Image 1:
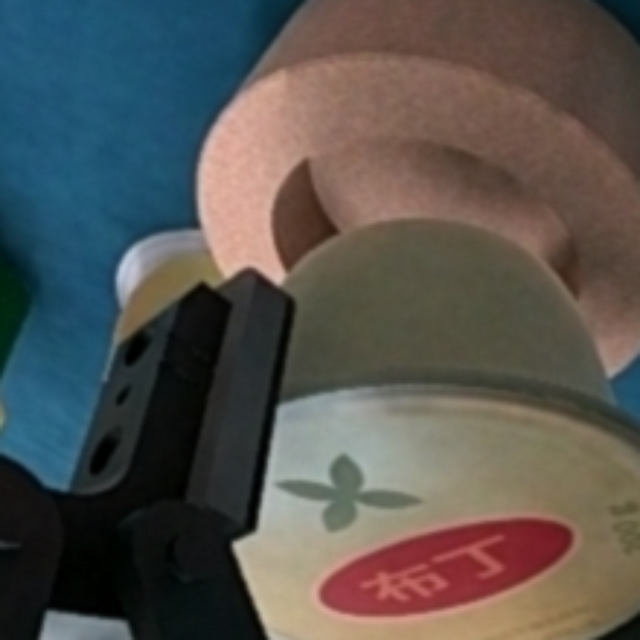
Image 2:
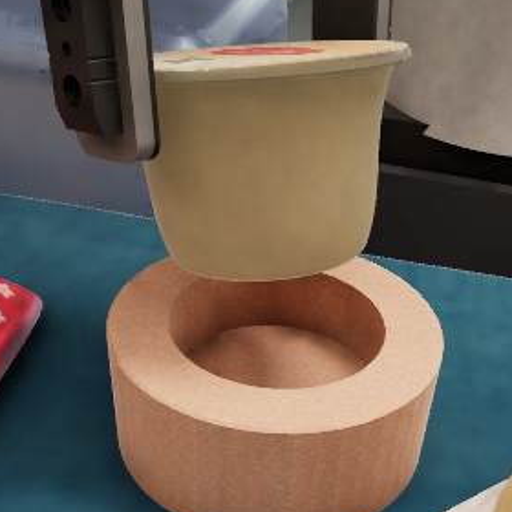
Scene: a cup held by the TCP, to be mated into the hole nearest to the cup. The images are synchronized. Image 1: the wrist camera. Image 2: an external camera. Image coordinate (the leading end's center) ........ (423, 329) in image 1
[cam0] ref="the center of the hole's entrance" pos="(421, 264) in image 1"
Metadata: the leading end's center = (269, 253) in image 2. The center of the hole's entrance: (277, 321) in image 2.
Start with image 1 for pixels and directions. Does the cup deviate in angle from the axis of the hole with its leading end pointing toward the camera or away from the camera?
away
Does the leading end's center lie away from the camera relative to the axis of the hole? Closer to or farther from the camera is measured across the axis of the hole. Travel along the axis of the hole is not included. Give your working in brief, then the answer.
Image 1: leading end at (423, 329), hole at (421, 264)
Image 2: leading end at (269, 253), hole at (277, 321)
Let g be the gap along the axis, d the offset away from image 1's camera, and s the offset to the right in image 1
s ≈ 4.4 mm
In image 1 it looks 11.2 mm out along the axis: 0.74 g + 0.68 d - 0.01 s = 11.2
In image 2 it looks -3.4 mm across the axis (right is positive): 0.99 d + 0.13 s = -3.4
Solving: g = 18.9 mm, d = -4.0 mm
=> no
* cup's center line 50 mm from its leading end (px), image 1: (428, 562)
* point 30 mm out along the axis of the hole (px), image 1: (380, 380)
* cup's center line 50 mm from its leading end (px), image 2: (253, 52)
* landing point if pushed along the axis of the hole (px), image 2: (266, 311)
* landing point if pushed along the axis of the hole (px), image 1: (446, 258)
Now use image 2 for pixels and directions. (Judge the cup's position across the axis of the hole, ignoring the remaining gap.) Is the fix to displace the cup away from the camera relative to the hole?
No
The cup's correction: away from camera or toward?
Toward the camera.
